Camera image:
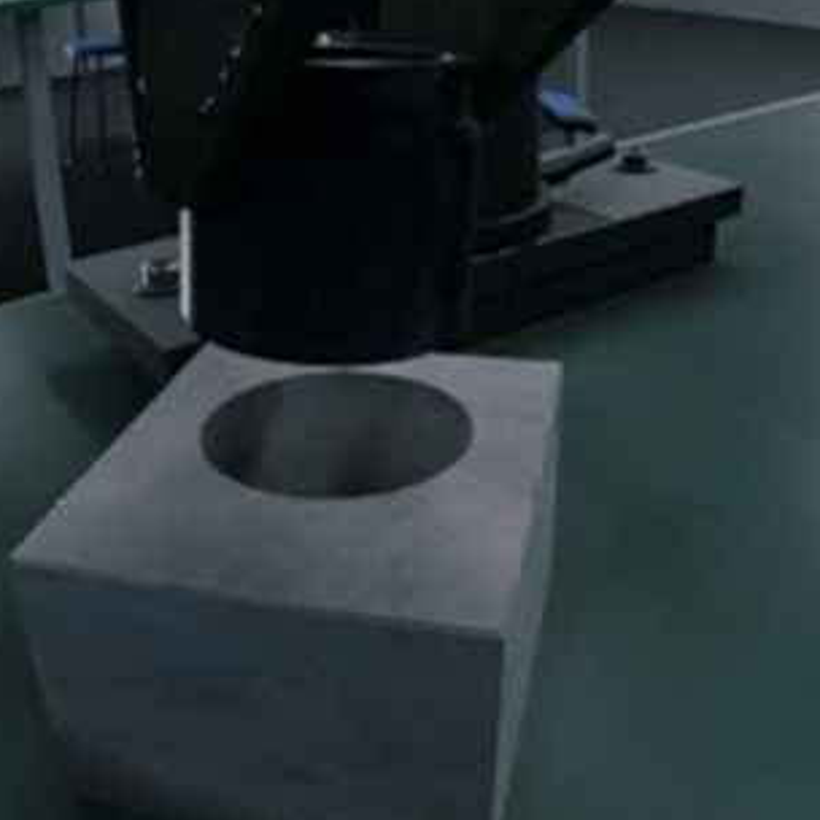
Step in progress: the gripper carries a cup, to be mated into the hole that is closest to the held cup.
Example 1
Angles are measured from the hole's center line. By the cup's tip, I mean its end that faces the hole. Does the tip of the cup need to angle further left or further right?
Further right
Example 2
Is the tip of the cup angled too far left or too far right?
Too far left
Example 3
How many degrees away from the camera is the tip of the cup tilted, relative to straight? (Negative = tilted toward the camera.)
-3.5°
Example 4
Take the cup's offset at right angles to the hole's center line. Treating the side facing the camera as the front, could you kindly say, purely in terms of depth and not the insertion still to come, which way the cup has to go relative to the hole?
Toward the back
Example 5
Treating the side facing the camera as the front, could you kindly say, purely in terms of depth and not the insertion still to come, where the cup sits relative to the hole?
In front of it
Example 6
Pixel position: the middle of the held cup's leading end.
(324, 320)
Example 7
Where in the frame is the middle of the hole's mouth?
(336, 428)
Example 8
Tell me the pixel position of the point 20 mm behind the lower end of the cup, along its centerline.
(328, 174)
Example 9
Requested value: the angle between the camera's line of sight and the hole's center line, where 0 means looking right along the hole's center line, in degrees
61.2
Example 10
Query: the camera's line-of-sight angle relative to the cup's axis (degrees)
70.7
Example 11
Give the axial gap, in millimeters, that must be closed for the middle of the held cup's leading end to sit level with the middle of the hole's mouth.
19.6 mm
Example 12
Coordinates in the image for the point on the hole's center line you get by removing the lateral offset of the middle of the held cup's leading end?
(329, 305)
